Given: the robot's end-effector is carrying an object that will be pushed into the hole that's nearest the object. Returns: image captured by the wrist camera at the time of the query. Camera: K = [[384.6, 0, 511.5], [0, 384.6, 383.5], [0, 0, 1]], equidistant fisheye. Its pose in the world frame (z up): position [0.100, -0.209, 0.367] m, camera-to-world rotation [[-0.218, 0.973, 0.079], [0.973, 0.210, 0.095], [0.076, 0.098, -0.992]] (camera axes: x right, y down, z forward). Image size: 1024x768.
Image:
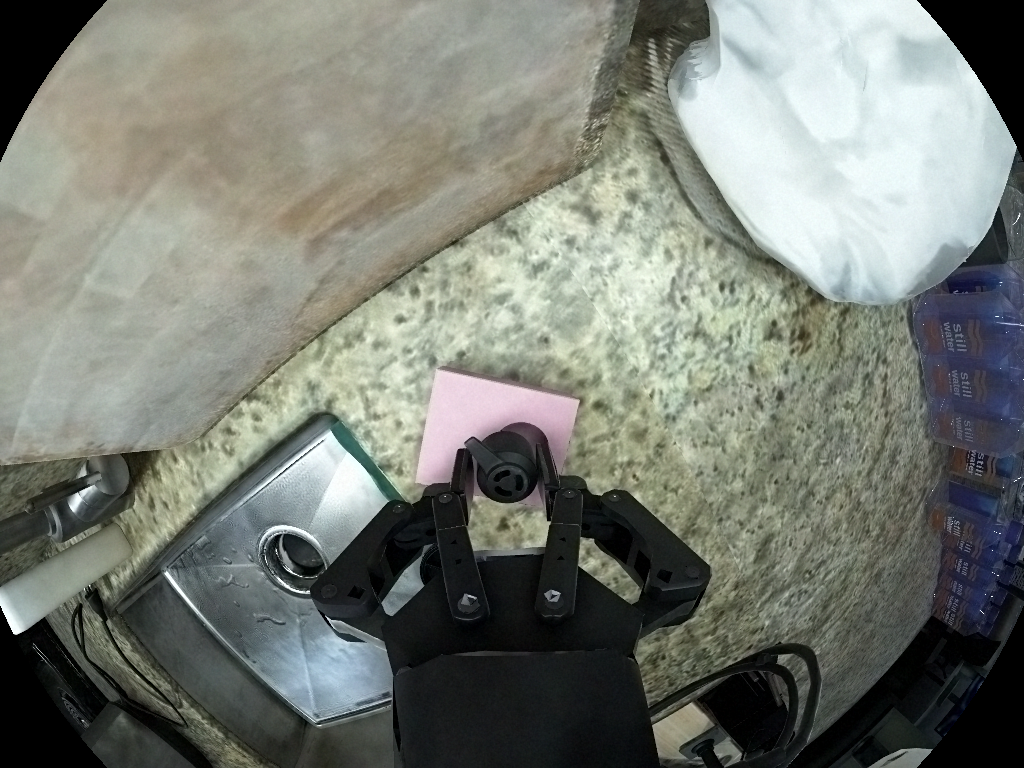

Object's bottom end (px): (505, 456)
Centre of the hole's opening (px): (521, 449)
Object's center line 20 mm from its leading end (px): (507, 472)
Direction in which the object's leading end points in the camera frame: [-0.08, -0.25, 0.97]
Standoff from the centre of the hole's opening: 5.7 mm
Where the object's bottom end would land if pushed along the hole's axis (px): (504, 453)
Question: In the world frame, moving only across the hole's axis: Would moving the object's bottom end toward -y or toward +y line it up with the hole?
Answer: +y
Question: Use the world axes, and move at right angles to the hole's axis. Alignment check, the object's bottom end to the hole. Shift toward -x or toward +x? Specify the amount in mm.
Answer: 4.3 mm -x
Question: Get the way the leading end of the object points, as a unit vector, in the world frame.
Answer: [-0.15, -0.04, -0.99]
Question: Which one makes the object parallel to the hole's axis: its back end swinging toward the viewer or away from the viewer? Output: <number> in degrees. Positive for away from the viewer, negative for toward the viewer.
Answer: -8.4
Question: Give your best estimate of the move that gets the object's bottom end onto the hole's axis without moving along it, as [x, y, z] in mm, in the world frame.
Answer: [-4.3, 8.7, 0.0]
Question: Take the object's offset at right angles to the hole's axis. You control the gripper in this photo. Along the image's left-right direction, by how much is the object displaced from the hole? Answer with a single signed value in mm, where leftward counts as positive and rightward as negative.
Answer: +9.7 mm
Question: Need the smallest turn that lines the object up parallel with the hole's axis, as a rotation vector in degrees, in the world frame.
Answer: [2, -8, 0]
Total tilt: 8.6°
